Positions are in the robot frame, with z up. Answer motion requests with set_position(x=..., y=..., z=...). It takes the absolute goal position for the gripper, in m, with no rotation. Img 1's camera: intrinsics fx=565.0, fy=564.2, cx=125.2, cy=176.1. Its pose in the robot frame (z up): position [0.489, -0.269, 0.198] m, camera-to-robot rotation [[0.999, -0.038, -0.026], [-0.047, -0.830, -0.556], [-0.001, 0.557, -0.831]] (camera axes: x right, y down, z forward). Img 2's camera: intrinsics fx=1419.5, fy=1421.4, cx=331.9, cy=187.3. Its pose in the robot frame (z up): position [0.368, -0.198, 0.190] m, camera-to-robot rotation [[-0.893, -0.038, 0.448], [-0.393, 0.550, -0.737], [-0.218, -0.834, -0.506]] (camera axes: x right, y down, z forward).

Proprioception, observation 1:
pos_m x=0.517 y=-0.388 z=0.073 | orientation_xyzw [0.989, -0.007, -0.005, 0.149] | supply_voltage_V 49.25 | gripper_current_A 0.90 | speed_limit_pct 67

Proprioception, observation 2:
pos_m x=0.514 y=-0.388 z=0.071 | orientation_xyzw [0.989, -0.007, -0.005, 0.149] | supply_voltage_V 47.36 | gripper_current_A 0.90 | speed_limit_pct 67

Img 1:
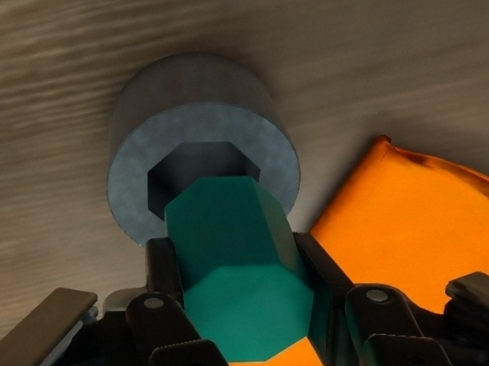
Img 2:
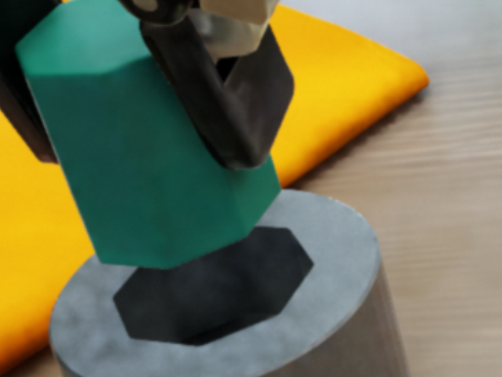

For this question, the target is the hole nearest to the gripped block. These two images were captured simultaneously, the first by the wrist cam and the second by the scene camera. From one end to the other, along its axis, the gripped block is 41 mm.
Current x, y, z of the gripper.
x=0.514 y=-0.388 z=0.071
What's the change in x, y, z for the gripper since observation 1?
x=-0.003 y=0.000 z=-0.002
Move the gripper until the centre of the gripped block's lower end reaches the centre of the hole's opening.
set_position(x=0.510, y=-0.384, z=0.057)
